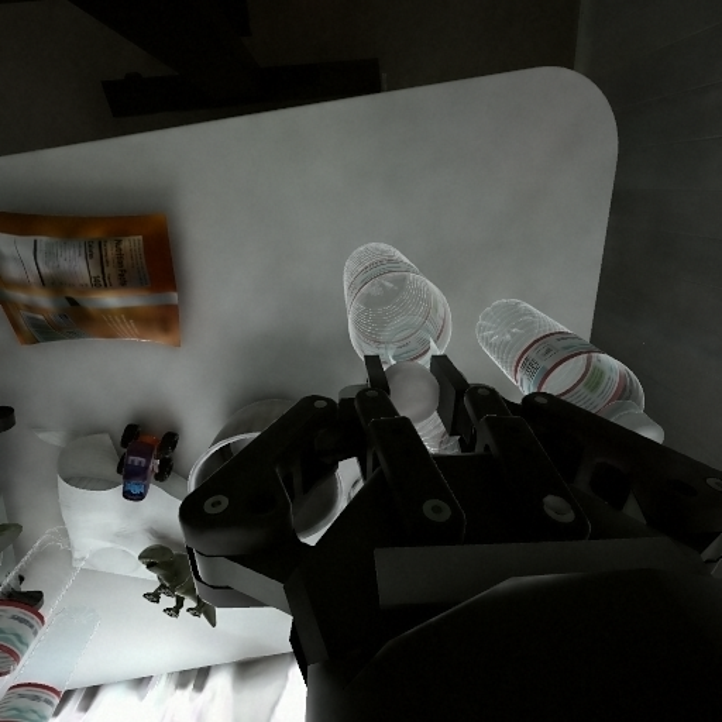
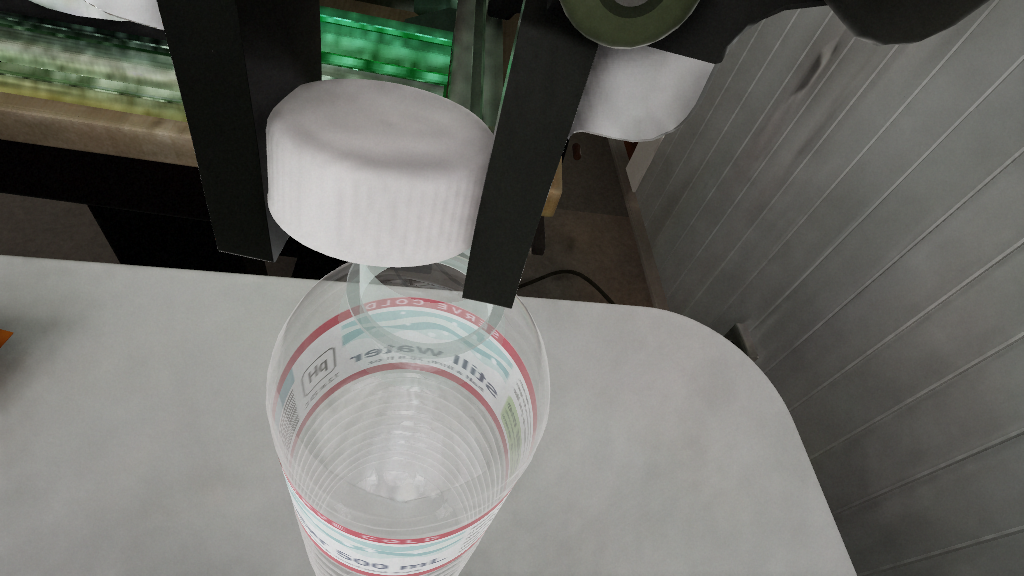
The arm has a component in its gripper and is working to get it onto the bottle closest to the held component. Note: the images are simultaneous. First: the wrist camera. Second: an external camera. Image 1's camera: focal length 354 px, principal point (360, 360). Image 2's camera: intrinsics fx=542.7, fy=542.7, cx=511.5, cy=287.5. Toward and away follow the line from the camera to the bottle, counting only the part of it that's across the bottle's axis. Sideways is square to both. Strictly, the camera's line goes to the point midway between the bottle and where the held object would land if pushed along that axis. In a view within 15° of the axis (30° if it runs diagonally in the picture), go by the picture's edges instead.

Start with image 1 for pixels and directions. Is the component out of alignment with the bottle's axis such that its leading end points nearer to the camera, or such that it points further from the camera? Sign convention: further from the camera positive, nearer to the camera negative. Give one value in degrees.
+11
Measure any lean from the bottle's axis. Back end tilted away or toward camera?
toward
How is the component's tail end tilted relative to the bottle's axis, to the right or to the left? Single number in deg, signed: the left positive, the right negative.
-5
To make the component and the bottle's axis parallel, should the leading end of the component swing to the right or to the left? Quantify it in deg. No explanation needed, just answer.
right, 5 degrees
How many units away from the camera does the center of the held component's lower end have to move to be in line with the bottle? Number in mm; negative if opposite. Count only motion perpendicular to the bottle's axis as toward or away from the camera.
-4
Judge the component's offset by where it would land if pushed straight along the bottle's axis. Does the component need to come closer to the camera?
Yes.
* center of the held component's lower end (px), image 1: (406, 389)
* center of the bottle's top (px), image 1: (411, 350)
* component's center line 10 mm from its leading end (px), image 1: (410, 396)
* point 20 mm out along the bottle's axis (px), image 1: (419, 368)
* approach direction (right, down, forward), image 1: [-0.08, -0.44, 0.89]
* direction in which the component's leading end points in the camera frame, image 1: [-0.07, -0.24, 0.97]
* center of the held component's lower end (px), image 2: (382, 201)
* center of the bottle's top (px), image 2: (429, 286)
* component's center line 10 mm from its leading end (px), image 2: (388, 130)
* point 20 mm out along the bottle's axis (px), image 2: (442, 204)
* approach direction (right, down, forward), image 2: [-0.21, 0.61, 0.76]
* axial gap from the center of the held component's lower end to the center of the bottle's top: 26 mm
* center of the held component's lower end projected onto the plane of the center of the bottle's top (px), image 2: (377, 313)
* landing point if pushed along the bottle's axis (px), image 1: (396, 364)
